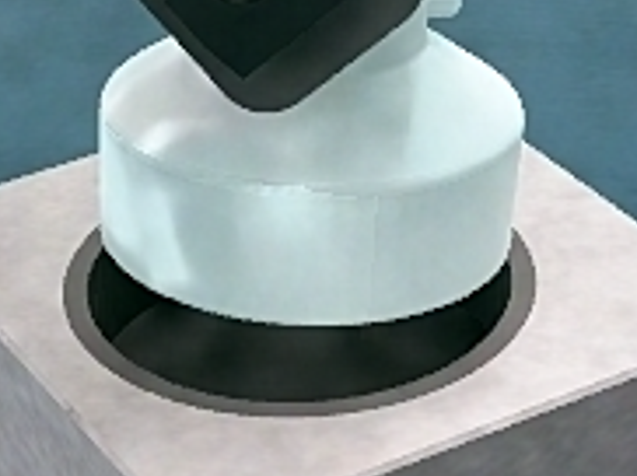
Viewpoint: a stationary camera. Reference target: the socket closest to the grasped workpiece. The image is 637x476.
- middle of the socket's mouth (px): x=297, y=279
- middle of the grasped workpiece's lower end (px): x=304, y=231
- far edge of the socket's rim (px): x=296, y=170
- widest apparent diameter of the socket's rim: 424 px
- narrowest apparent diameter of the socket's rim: 231 px
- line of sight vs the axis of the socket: 57°
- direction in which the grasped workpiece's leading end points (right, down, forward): [-0.01, 0.81, 0.58]
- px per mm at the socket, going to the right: 9.7
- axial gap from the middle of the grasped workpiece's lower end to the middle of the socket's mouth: 4 mm
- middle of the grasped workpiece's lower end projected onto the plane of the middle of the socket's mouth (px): x=304, y=267
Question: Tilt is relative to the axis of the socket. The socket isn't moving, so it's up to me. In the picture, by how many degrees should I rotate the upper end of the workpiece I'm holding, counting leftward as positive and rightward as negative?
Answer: 4°
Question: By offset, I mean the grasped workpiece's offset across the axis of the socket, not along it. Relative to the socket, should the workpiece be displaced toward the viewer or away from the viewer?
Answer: Toward the viewer
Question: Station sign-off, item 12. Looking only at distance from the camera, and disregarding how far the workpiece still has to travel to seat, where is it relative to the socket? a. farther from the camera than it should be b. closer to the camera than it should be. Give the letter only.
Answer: a
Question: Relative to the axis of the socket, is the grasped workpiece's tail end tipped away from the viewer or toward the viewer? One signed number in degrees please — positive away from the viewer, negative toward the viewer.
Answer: 6
